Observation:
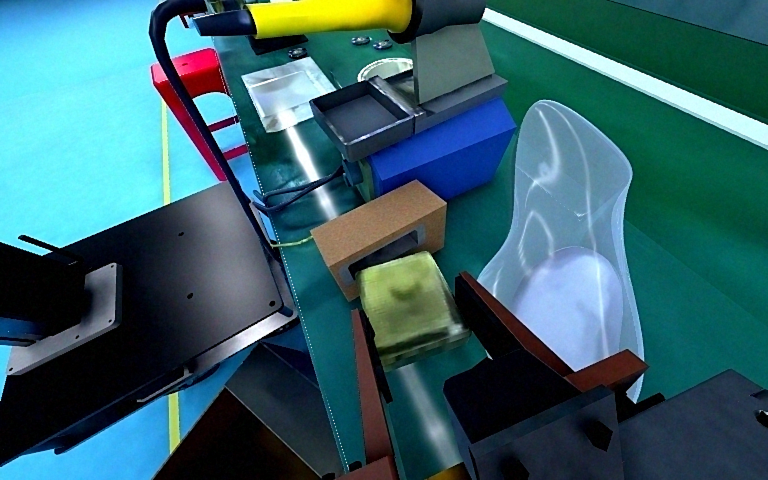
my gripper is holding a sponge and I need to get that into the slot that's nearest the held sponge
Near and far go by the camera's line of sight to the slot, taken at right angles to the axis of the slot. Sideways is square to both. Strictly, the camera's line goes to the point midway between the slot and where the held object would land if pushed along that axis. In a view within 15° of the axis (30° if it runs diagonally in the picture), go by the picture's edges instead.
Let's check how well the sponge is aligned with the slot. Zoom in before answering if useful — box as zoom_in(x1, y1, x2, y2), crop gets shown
zoom_in(290, 190, 490, 390)
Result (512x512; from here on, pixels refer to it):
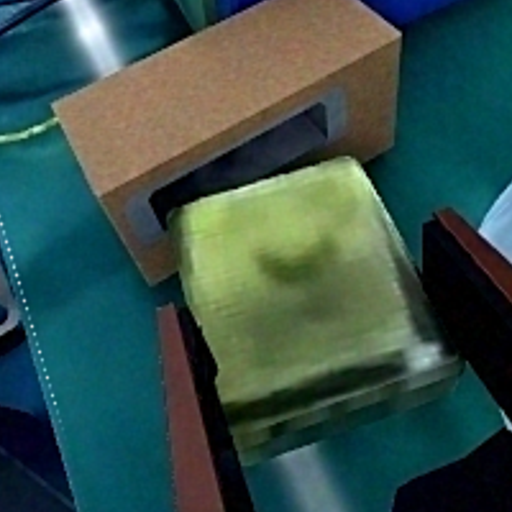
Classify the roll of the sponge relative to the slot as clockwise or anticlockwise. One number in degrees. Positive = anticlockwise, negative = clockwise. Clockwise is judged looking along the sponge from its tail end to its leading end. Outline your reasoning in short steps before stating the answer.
Across its leading end, its midline runs from [171, 220] to [349, 167]
Matched to the slot, that would run from [172, 223] to [349, 164]
So it's rolled about 3° clockwise
Answer: -3
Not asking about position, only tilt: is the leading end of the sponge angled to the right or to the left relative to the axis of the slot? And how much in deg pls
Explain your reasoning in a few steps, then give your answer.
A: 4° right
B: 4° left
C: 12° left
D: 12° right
Leading end at [262, 193]
50 mm back along its center line: [327, 358]
If it were straight, that would be at [370, 338]
The difference has a component of 46.5 px to the left
At about 4.29 px/mm, that's 46.5 / 4.29 = 10.8 mm
Its tail end leans asin(10.8 / 50) = 12° that way, so its leading end points to the right
Answer: D
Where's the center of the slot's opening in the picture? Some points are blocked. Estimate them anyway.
[244, 165]
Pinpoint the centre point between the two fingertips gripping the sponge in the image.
[316, 299]
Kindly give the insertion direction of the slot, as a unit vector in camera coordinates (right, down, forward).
[-0.49, -0.61, 0.63]
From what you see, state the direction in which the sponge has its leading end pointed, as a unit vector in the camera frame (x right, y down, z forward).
[-0.28, -0.69, 0.67]
